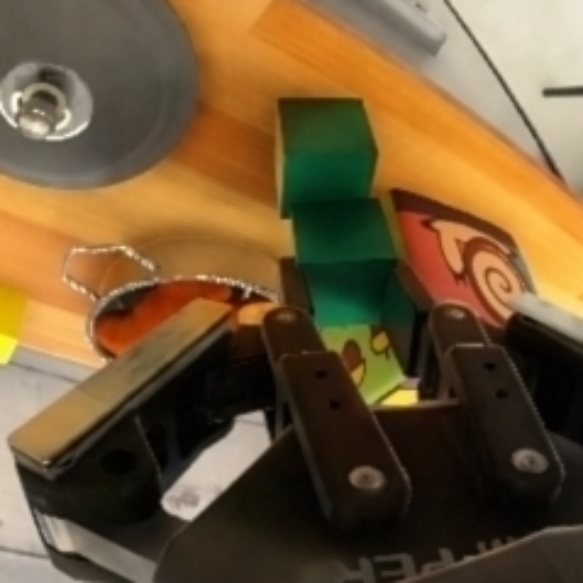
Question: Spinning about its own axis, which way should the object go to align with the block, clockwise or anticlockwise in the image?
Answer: It should go clockwise.
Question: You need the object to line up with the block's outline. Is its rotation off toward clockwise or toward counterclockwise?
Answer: It's off toward counterclockwise.
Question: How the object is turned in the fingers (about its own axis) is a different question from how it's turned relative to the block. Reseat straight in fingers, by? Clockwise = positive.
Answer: +5°
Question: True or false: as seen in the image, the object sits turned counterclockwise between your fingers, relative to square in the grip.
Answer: True
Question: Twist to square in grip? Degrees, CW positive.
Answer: +5°
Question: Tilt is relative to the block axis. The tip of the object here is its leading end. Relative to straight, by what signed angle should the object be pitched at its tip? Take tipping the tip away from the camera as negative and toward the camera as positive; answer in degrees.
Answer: +9°
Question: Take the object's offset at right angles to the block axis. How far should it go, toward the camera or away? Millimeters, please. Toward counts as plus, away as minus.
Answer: +18.9 mm
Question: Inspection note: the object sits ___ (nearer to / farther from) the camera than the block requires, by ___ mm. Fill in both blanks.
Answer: Farther from, 18.9 mm
